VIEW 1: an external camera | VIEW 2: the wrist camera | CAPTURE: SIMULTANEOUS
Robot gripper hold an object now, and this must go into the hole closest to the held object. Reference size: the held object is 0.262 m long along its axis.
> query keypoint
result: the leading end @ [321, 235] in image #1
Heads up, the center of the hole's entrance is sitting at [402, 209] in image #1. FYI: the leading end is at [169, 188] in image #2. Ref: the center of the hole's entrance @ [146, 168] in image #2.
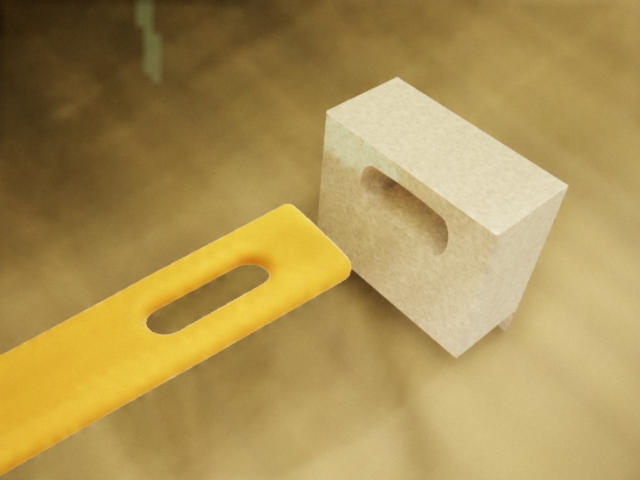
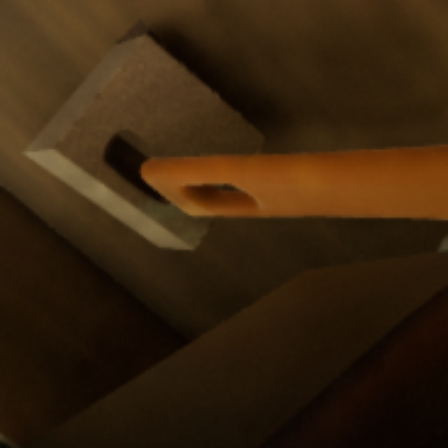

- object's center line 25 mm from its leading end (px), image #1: [220, 290]
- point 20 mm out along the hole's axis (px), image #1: [340, 247]
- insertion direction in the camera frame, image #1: [0.75, -0.45, 0.49]
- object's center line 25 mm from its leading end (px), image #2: [219, 188]
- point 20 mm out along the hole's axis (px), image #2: [176, 166]
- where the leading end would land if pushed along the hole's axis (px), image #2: [129, 189]
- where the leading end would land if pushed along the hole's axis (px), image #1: [408, 184]
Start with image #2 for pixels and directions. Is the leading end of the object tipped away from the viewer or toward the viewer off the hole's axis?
toward
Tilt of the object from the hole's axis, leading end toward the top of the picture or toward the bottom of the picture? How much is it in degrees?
1 deg up
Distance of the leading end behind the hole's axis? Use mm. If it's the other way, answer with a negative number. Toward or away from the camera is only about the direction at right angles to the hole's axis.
-5.0
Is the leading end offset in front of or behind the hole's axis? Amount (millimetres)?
5.0 mm in front
